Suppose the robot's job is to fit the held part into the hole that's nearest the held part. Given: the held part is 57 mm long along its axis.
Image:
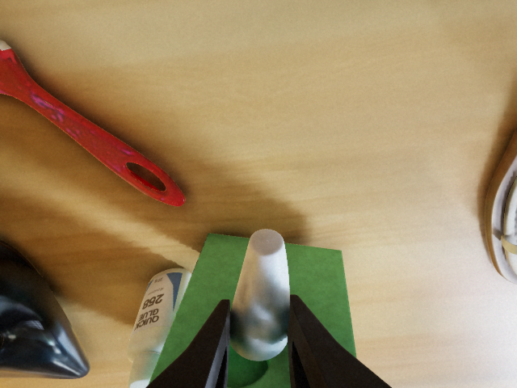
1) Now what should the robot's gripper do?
Tilt the held part's tail end 11° to the far side, pivoting on its leading end. Shift the held part 8.0 mm left. Then slide it straight in.
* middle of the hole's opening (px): (235, 352)
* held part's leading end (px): (257, 330)
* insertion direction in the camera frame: [-0.06, 0.83, 0.55]
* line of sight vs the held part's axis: 22°
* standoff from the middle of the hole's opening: 17.2 mm
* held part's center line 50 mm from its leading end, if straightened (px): (268, 229)
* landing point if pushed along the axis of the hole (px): (255, 355)
